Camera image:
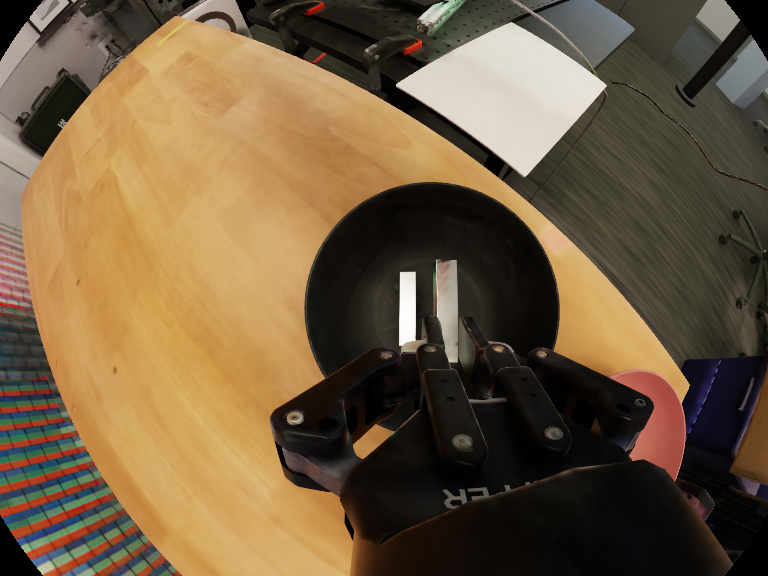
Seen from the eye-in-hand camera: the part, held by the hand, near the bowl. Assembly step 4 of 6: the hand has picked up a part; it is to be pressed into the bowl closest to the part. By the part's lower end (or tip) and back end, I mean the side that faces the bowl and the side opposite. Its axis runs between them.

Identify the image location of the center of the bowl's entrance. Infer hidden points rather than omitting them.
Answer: [438, 302]
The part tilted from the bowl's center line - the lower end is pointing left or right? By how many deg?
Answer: Left, 2 deg
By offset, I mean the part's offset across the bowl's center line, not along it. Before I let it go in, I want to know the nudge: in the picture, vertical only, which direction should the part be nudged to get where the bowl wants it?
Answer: Up
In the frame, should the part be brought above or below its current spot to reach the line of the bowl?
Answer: Above
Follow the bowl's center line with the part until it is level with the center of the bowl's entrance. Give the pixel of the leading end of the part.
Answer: [441, 313]
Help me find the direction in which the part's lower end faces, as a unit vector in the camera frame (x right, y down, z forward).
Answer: [0.02, 0.18, 0.98]
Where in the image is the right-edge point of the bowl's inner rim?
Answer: [557, 300]
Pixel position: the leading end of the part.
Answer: [443, 312]
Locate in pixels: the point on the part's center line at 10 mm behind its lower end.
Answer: [447, 310]
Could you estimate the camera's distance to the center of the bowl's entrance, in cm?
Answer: 19.2 cm
